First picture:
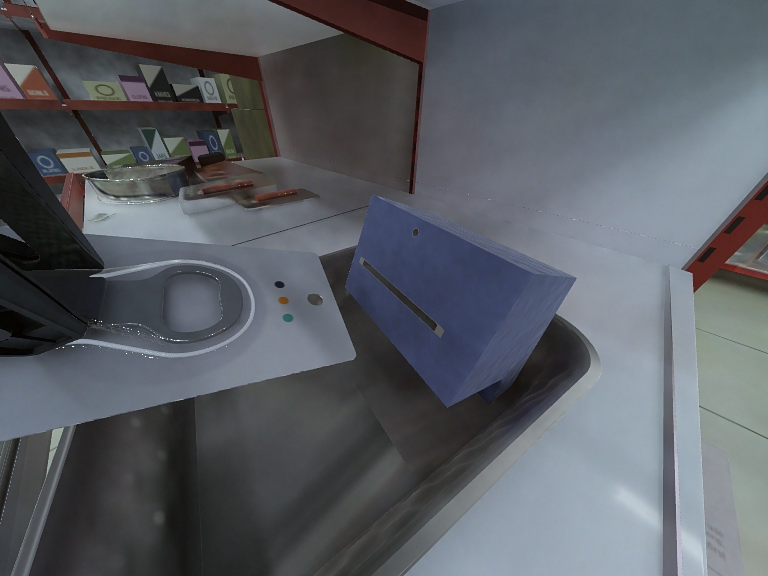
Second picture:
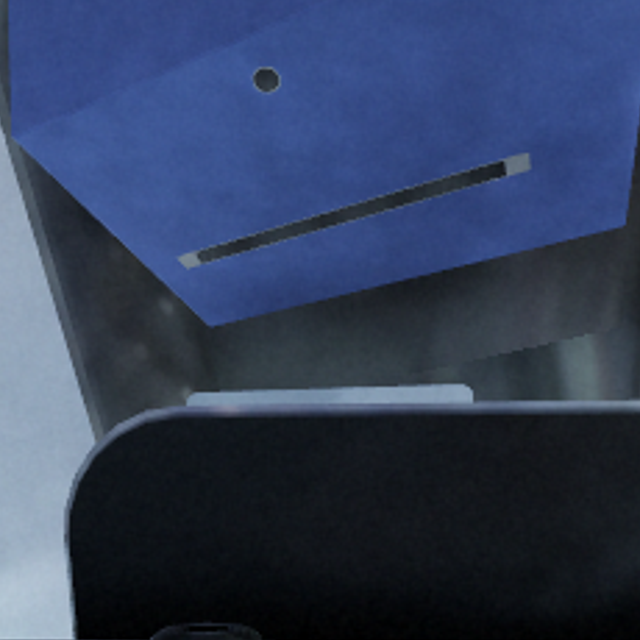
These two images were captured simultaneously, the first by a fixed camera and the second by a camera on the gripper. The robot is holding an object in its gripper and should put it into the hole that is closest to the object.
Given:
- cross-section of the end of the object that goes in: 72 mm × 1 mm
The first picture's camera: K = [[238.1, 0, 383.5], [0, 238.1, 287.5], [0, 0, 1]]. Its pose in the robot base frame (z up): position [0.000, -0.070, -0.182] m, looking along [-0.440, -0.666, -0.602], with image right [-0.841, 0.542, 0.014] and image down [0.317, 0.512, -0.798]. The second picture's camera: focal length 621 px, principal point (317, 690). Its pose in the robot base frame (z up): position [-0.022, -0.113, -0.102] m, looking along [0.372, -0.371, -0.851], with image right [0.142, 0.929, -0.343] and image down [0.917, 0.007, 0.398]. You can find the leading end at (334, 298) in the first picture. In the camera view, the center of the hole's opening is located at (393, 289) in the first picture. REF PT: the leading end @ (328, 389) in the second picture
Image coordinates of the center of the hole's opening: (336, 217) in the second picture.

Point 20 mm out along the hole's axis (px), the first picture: (366, 289)
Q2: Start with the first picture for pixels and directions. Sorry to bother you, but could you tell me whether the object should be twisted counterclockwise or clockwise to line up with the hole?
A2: Counterclockwise
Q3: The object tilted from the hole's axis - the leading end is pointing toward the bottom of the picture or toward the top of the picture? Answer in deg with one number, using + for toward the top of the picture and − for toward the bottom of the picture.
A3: 0
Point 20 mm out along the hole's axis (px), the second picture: (336, 305)
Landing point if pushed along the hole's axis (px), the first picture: (383, 297)
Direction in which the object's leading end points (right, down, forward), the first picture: [0.78, -0.01, 0.63]
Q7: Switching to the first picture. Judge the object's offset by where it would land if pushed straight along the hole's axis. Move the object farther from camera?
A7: No
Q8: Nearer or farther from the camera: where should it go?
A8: nearer
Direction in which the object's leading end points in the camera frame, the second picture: [-0.01, -1.00, -0.04]
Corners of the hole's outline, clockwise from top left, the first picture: (364, 259), (437, 324), (434, 331), (362, 264)
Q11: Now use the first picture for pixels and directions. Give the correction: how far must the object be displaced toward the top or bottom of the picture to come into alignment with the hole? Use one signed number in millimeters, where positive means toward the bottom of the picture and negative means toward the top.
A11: -5 mm
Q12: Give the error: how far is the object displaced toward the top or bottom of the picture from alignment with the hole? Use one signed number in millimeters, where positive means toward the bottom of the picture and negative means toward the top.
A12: +5 mm
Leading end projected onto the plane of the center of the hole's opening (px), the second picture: (327, 248)
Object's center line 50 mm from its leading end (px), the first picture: (225, 303)
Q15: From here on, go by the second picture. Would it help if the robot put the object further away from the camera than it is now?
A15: No
